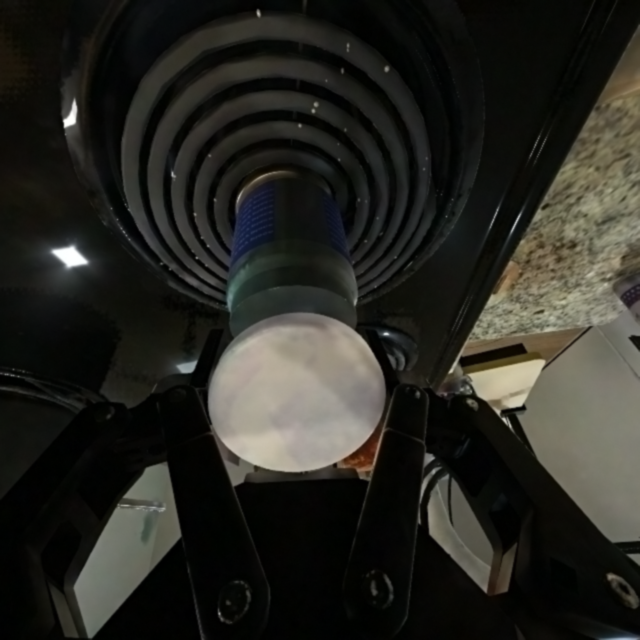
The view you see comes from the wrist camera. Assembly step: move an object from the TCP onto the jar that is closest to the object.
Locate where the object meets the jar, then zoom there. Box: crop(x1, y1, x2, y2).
crop(130, 200, 370, 440)
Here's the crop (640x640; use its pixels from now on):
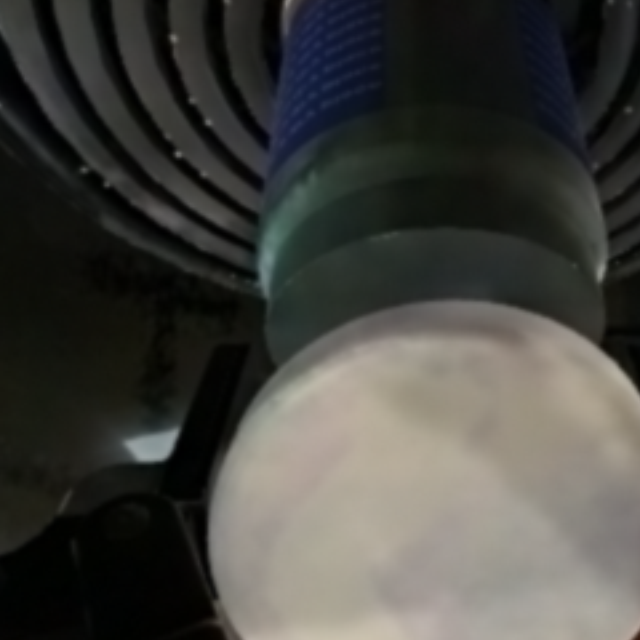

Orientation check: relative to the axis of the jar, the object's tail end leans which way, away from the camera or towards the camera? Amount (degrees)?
towards, 33 degrees

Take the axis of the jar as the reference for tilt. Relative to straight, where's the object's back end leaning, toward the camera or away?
It's leaning toward the camera.

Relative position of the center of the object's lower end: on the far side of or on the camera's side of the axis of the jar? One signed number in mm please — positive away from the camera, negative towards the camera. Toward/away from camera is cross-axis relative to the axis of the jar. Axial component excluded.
-0.2

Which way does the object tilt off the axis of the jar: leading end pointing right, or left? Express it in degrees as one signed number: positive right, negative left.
1

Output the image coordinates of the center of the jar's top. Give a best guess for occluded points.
(438, 343)

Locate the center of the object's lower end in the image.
(448, 504)

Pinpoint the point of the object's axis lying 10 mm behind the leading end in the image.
(449, 544)

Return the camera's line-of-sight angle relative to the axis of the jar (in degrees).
55 degrees

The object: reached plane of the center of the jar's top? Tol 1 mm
no

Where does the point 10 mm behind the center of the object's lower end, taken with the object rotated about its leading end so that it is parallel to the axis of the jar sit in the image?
(451, 569)

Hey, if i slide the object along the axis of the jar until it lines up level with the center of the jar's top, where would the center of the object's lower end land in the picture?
(441, 342)

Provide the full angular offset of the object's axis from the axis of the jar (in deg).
33 degrees
